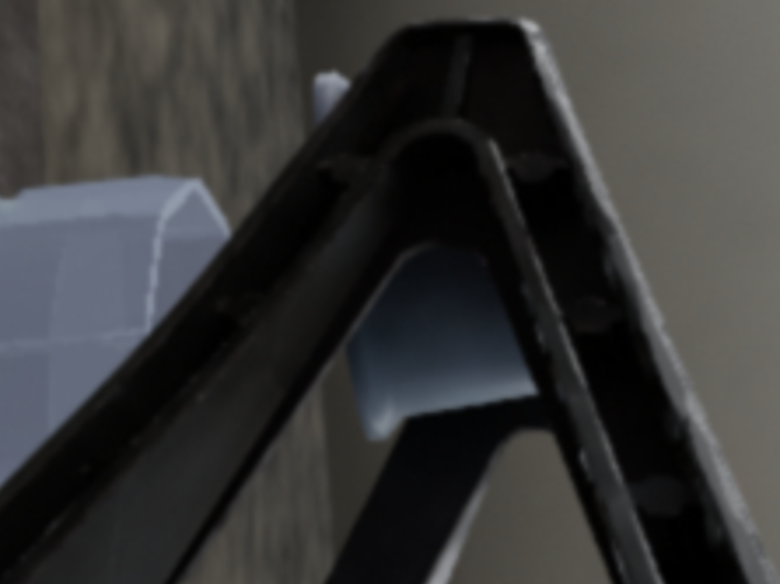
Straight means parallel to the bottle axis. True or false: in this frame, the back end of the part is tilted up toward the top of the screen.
True

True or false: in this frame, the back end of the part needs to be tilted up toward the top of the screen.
False

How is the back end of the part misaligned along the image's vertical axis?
Tilted up

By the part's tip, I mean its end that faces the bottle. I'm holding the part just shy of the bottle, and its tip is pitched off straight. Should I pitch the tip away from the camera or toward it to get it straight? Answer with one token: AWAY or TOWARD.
AWAY

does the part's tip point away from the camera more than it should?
no

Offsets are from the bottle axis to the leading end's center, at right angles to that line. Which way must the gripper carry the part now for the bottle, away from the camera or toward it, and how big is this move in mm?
Toward the camera, 7 mm.

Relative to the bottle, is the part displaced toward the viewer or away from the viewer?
Away from the viewer

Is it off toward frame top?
Yes

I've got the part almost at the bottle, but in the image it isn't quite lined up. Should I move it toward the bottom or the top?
bottom

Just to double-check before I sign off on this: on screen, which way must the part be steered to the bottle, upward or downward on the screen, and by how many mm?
Downward, 6 mm
